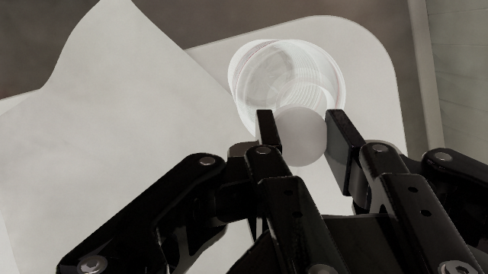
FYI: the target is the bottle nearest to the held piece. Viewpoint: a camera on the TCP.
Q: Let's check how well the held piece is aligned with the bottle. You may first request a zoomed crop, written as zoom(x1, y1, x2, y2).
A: zoom(180, 10, 370, 200)
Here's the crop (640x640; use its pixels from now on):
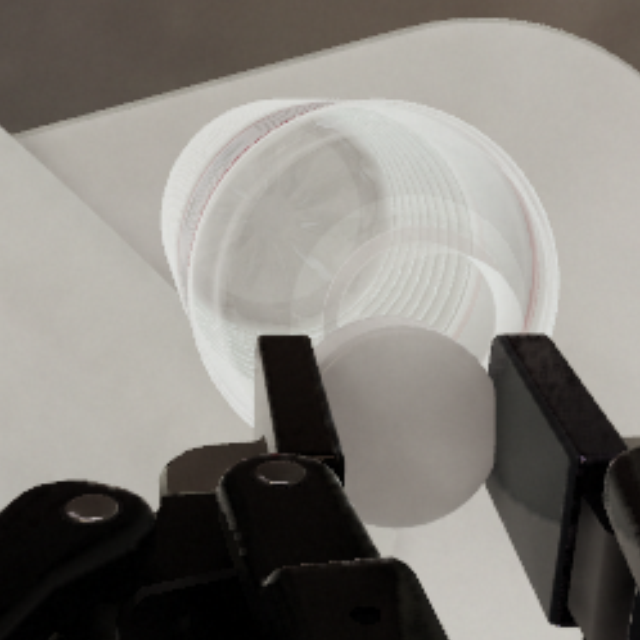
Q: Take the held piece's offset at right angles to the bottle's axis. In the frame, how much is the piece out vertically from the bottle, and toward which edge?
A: 10.0 mm, toward the bottom edge
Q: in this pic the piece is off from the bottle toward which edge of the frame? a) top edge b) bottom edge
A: b
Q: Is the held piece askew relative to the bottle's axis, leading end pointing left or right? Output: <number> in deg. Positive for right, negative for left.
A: 3
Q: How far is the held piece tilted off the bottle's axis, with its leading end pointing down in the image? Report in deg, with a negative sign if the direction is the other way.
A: 5
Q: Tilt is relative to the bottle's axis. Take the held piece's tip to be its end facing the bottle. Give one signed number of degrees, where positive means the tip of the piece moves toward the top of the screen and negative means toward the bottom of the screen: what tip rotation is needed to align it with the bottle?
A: 5
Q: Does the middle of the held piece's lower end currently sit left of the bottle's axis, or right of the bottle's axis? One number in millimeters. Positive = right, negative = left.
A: -7.8
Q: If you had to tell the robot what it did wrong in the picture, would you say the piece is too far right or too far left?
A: I'd say it's too far left.
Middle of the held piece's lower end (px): (385, 414)
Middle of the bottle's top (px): (418, 323)
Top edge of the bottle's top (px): (422, 225)
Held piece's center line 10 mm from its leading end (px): (397, 426)
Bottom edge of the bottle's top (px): (414, 417)
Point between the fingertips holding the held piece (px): (394, 400)
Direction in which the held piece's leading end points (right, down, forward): [-0.03, -0.17, 0.99]
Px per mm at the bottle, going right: 6.6
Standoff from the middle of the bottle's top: 15.0 mm
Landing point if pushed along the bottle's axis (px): (364, 389)
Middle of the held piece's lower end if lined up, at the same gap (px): (444, 342)
